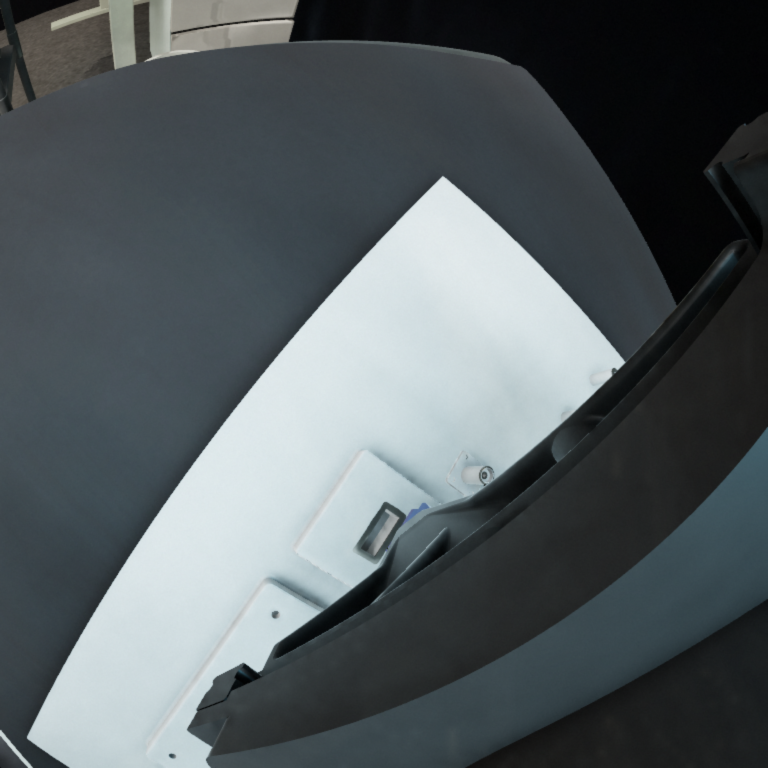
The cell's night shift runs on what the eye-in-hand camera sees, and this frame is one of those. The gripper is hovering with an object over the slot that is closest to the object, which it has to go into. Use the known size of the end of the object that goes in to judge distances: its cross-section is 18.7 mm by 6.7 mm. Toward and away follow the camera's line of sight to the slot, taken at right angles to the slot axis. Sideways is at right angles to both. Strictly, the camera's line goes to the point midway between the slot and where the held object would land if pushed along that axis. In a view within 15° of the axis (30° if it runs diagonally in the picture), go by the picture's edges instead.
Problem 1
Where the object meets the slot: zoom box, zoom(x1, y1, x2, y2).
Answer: zoom(340, 470, 440, 570)
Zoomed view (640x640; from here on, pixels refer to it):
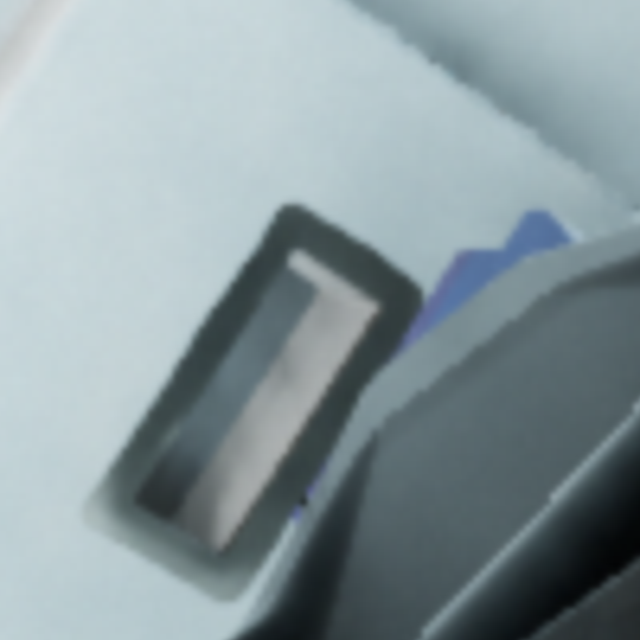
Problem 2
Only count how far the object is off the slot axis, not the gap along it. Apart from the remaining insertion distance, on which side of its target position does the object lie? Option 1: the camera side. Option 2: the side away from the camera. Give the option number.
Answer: 2
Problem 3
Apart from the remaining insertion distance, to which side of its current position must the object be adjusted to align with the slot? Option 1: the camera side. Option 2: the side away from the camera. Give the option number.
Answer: 1
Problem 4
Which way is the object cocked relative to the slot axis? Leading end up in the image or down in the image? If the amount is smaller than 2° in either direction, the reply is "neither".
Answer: down
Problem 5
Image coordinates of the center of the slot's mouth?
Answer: [260, 403]
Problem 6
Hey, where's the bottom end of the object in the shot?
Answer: [419, 414]
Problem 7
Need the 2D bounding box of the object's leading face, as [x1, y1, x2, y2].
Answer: [289, 249, 542, 579]
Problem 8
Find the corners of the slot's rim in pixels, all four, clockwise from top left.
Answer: [296, 245], [385, 306], [223, 560], [129, 501]
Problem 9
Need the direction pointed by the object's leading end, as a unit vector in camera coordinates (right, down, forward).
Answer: [-0.36, 0.30, 0.88]
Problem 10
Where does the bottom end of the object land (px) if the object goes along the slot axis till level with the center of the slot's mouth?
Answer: [306, 372]
